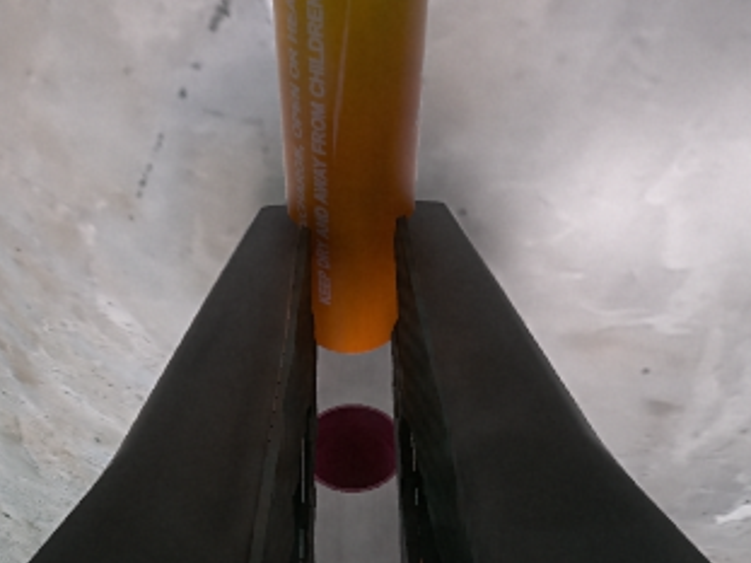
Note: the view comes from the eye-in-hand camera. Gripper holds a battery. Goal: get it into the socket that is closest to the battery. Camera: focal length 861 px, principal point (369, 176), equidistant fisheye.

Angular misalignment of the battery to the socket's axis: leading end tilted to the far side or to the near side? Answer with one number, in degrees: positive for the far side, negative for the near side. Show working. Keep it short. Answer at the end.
If it were straight, the battery would be seen about 41° from end-on
It's seen about 37° from end-on
Its back end leans 41 - 37 = 4° to the near side, so its leading end points to the far side
Answer: +4
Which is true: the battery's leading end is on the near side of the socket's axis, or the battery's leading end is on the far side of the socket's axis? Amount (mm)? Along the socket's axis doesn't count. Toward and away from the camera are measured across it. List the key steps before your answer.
Leading end at (350, 318), socket at (352, 446)
Gap along the axis ≈ 26.0 mm
Pushed straight in, it lands at (353, 463)
Its miss has a component of 16.4 px to the near side
Scale that way ≈ 7.09 px/mm
Offset = 16.4 / 7.09 = 2.3 mm
Answer: Near side, 2.3 mm
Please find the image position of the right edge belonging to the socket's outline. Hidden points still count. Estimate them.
(402, 445)
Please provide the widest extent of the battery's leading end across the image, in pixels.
107 px
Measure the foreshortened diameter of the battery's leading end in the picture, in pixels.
85 px
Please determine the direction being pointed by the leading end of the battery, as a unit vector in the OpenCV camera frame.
[-0.01, 0.72, 0.69]
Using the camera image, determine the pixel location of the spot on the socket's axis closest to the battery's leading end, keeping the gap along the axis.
(349, 300)
